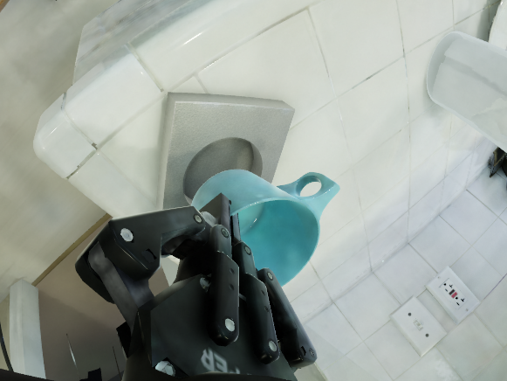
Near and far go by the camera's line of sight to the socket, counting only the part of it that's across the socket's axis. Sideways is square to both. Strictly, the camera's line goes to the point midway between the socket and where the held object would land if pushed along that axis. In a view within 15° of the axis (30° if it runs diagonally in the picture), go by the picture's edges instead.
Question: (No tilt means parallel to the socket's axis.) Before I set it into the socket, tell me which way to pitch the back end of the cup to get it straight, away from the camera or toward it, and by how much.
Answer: Away from the camera by 5°
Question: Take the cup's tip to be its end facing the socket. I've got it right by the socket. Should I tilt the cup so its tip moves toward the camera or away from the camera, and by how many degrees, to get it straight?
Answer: Tip toward the camera, 5°
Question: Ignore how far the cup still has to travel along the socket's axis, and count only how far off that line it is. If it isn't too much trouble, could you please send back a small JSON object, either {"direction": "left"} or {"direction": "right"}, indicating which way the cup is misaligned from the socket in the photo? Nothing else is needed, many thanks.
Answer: {"direction": "left"}
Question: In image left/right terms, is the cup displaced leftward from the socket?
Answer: Yes
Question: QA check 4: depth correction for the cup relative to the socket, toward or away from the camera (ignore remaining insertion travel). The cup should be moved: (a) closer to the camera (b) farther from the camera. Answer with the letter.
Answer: a
